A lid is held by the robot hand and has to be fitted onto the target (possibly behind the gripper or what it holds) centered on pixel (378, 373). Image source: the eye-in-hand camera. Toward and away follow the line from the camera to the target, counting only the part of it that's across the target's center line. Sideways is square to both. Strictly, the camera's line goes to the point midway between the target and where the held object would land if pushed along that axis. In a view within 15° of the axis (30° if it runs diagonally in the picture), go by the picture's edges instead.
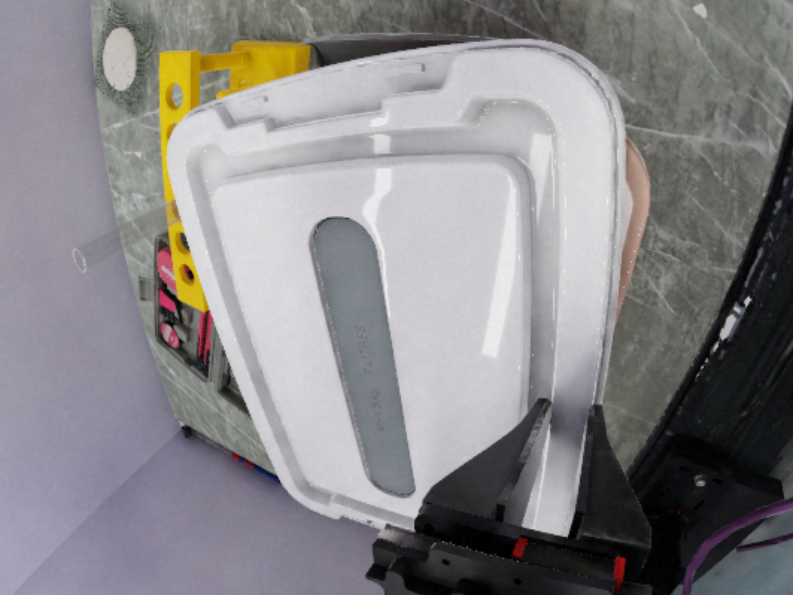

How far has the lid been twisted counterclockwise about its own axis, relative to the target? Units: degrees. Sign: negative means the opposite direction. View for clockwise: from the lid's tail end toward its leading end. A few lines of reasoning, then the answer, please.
Across its leading end, its midline runs from (239, 340) to (601, 403)
Matched to the target, that would run from (231, 314) to (591, 435)
So it's rolled about 11° counterclockwise
Answer: 11
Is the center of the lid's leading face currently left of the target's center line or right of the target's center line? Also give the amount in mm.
Right, 0.5 mm
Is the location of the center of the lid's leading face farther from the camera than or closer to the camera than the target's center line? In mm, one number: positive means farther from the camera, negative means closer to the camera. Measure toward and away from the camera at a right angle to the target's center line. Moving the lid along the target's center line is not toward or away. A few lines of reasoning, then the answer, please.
Leading end at (385, 366), target at (378, 373)
Gap along the axis ≈ 3.7 mm
Pushed straight on, it lands at (388, 363)
Its miss has a component of 14.8 px closer to the camera
Scale that way ≈ 1.29 px/mm
Offset = 14.8 / 1.29 = 11.5 mm
Answer: -11.5
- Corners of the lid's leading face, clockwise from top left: (174, 115), (623, 39), (560, 568), (297, 489)
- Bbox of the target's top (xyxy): [200, 93, 669, 567]
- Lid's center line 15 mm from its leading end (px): (371, 383)
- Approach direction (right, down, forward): [0.43, -0.54, 0.72]
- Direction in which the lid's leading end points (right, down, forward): [0.44, -0.54, 0.72]
